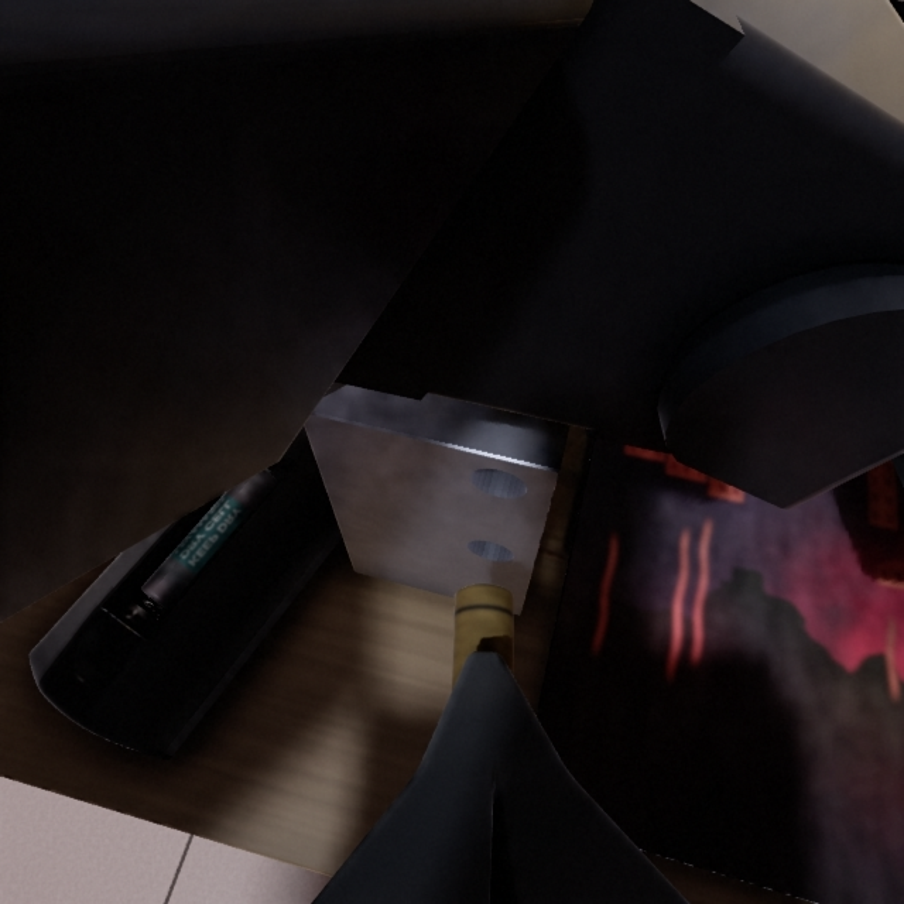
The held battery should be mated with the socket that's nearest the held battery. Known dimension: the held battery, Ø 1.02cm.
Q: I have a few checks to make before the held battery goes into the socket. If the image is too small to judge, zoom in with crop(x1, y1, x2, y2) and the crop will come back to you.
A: crop(380, 450, 640, 710)
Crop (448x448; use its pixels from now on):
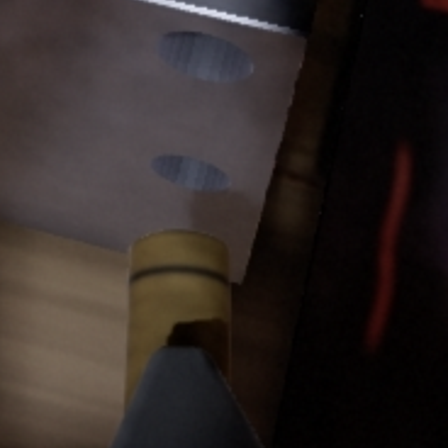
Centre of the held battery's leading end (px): (179, 236)
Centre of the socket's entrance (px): (203, 57)
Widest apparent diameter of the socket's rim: 101 px
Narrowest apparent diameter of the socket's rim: 45 px
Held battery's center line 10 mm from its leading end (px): (178, 332)
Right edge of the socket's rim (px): (253, 70)
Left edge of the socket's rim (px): (155, 44)
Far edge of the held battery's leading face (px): (174, 255)
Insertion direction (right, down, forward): [0.26, -0.84, 0.47]
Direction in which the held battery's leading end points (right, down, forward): [0.03, -0.84, 0.54]
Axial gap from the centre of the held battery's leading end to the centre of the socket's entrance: 20.0 mm
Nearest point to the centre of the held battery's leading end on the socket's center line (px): (157, 227)

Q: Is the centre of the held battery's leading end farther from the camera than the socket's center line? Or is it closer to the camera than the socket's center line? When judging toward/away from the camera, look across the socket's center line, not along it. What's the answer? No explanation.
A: Farther

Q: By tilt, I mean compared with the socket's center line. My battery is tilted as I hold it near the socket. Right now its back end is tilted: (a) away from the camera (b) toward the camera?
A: b

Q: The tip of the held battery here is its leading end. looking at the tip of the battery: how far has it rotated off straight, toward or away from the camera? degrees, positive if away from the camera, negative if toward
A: +4.8°

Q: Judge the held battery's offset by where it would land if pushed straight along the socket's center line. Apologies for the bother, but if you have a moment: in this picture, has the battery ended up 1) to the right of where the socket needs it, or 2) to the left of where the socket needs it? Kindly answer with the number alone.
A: 1

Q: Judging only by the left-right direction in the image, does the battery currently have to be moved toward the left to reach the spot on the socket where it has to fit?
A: Yes

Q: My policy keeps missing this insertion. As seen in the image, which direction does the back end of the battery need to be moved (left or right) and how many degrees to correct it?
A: Left, 13.1 degrees

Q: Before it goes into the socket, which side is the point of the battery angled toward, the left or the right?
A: It's angled toward the left.
